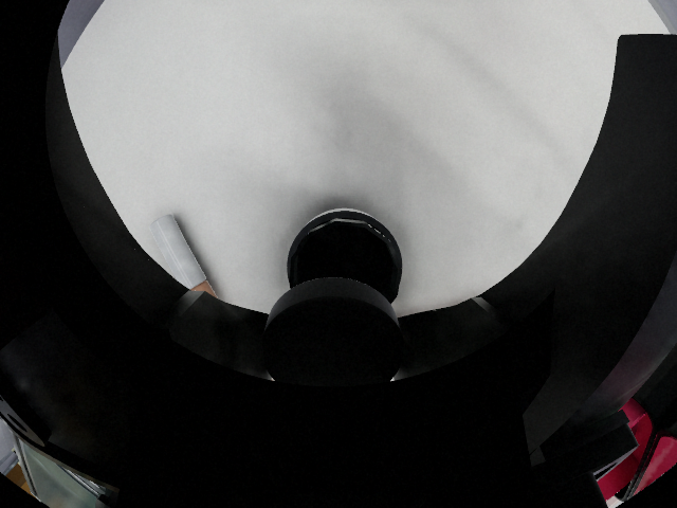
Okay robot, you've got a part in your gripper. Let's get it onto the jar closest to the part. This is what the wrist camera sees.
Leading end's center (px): (332, 334)
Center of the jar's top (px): (345, 278)
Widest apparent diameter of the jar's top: 112 px
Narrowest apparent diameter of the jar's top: 106 px
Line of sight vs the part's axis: 39 deg
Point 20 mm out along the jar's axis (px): (346, 297)
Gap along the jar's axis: 8 mm
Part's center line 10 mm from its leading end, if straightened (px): (331, 348)
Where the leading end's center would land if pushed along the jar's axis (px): (332, 325)

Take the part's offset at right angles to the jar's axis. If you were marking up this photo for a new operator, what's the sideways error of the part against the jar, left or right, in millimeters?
Left, 5 mm

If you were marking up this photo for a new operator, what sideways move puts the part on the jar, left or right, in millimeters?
Right, 5 mm

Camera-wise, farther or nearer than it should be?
Farther

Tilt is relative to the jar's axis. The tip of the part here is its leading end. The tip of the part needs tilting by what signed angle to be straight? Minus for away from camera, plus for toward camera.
-11°

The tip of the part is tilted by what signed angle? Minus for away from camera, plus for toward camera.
+11°

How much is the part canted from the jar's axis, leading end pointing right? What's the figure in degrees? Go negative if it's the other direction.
-1
